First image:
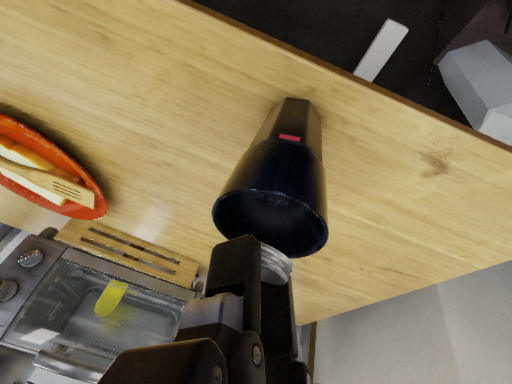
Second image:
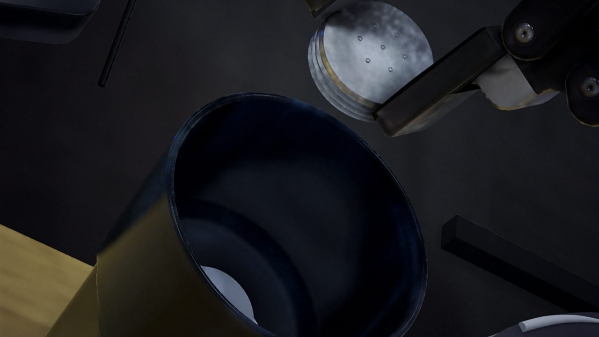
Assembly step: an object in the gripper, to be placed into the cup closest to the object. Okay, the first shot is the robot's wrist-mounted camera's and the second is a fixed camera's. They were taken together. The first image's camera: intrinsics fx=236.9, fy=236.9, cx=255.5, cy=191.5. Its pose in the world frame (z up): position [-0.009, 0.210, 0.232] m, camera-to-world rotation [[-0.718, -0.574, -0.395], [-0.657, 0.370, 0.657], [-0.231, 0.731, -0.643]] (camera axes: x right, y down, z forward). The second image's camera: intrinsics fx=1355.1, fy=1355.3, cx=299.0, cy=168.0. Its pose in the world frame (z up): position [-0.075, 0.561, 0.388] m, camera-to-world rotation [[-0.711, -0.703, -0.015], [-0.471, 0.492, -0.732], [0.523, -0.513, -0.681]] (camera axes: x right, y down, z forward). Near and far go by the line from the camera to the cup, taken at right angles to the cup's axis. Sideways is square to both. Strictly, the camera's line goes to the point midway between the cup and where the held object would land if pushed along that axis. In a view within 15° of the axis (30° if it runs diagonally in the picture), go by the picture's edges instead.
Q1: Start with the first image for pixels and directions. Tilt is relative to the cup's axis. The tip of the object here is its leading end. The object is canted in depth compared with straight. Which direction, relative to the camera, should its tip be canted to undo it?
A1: Away from the camera
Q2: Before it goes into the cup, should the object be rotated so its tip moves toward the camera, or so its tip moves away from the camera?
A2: It should be rotated so its tip moves away from the camera.
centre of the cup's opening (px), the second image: x=303, y=218
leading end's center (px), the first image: x=262, y=253
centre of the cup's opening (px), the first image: x=267, y=229
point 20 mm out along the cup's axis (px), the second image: x=346, y=178
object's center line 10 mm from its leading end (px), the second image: x=381, y=48
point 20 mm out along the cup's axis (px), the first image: x=260, y=257
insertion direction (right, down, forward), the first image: [0.23, -0.73, 0.64]
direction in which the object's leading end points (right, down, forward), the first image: [0.40, -0.77, 0.49]
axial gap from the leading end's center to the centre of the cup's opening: 31 mm
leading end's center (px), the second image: x=364, y=68
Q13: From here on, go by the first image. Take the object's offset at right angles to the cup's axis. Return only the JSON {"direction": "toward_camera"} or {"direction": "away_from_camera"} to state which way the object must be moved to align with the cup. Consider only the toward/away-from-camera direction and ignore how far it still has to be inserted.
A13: {"direction": "away_from_camera"}
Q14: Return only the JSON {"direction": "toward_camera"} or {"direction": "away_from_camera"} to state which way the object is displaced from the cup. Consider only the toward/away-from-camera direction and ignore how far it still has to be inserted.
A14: {"direction": "toward_camera"}
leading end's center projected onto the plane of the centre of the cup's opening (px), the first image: x=274, y=205
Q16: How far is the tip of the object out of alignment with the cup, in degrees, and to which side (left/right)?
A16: 10 degrees, right
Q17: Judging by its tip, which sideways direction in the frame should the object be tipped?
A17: Left
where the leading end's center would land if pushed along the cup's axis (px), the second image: x=299, y=133
